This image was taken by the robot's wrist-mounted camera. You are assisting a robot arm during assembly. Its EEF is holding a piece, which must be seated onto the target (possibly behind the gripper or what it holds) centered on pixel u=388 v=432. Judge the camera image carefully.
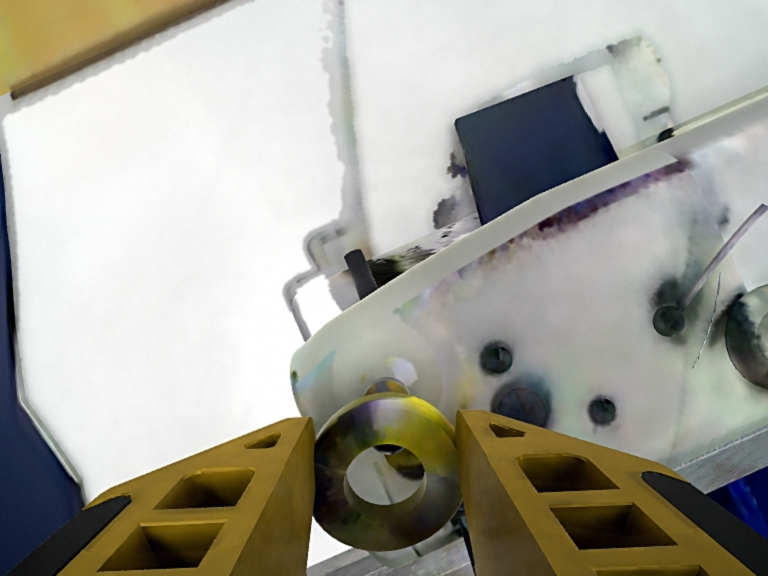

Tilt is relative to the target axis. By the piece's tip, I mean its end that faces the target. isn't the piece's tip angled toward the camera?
yes

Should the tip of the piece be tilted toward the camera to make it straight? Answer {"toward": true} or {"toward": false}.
{"toward": false}

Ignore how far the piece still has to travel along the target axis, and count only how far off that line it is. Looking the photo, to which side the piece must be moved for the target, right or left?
Right

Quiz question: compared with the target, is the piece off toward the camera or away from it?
Away from it
